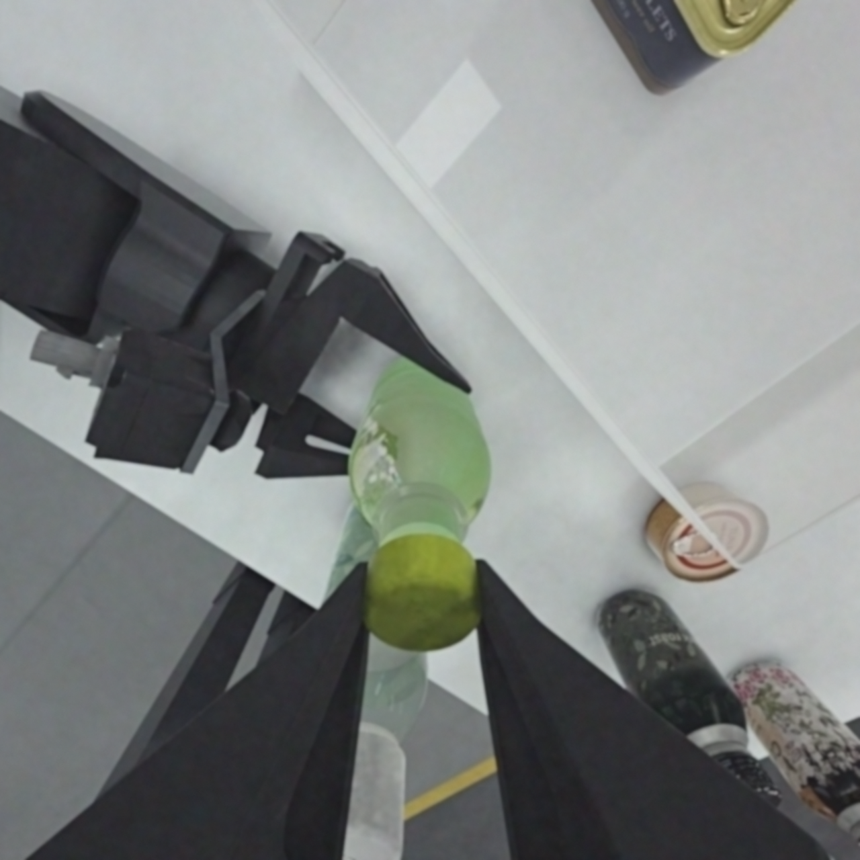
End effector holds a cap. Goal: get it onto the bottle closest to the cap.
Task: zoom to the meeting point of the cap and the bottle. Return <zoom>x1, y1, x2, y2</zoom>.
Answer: <zoom>330, 490, 500, 660</zoom>
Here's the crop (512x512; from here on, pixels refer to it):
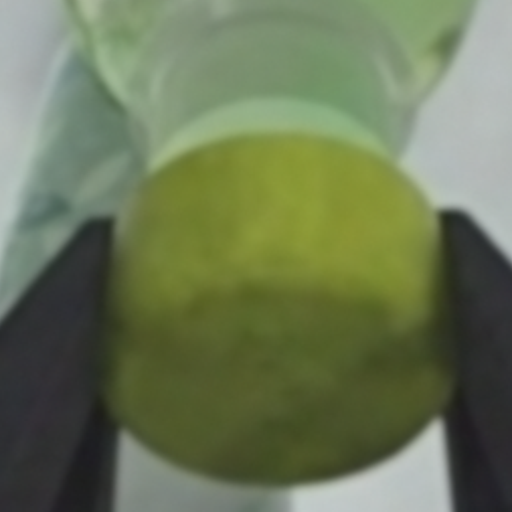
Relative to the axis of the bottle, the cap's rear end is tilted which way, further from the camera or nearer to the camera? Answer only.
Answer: further
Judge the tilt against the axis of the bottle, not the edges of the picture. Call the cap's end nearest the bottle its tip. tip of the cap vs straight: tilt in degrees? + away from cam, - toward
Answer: -6°
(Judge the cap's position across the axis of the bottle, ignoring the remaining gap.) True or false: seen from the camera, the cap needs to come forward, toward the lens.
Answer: False
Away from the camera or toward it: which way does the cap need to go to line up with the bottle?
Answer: away
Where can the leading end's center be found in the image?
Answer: (278, 252)
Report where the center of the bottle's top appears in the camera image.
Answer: (273, 204)
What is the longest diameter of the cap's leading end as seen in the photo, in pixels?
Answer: 329
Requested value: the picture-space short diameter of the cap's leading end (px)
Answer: 226
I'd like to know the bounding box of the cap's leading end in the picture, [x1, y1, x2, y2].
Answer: [112, 131, 441, 358]
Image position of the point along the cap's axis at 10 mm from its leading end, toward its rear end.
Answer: (277, 350)
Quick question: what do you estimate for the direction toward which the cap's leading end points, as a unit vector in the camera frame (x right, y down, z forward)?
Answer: [-0.02, -0.49, 0.87]
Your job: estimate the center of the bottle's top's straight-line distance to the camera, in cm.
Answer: 11.9 cm
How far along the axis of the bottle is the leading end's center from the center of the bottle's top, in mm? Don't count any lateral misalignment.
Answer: 8.2 mm
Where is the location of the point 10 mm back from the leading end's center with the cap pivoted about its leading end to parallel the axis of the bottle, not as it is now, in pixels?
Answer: (279, 341)
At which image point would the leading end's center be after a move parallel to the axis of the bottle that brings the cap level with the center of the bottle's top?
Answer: (277, 191)
